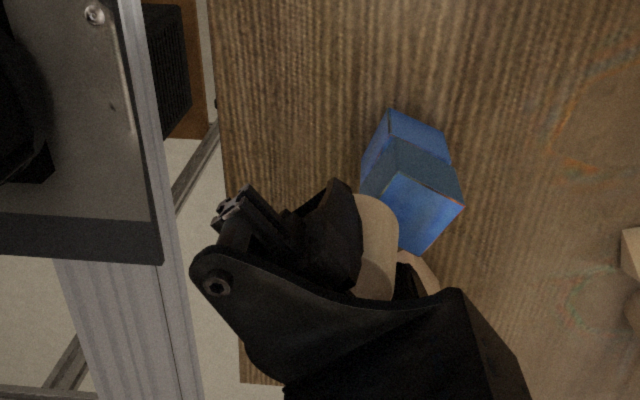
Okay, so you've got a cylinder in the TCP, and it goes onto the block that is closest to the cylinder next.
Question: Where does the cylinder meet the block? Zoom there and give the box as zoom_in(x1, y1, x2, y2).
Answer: zoom_in(140, 20, 520, 400)
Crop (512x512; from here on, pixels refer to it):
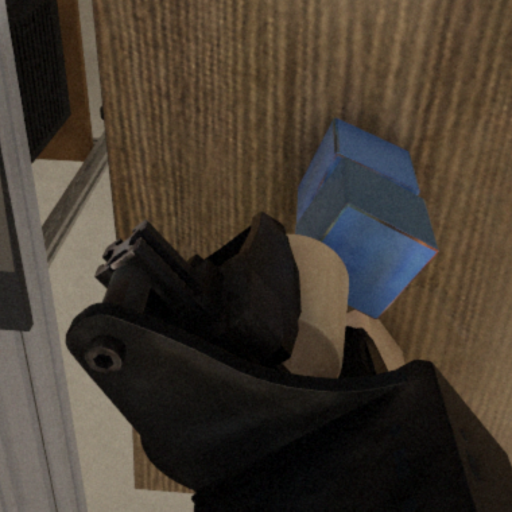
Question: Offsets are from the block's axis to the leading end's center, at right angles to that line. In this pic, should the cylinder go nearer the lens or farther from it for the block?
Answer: Farther
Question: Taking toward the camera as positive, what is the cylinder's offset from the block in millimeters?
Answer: 4.9 mm
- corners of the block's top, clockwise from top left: (347, 201), (441, 251), (378, 323), (290, 278)
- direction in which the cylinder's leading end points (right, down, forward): [0.17, -0.58, 0.79]
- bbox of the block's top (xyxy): [290, 201, 441, 323]
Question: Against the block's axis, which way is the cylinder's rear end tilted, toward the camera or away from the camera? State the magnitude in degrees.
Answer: away, 3.5°
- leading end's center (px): (292, 278)
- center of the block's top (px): (364, 265)
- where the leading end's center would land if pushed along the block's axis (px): (294, 252)
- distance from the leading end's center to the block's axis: 19.9 mm
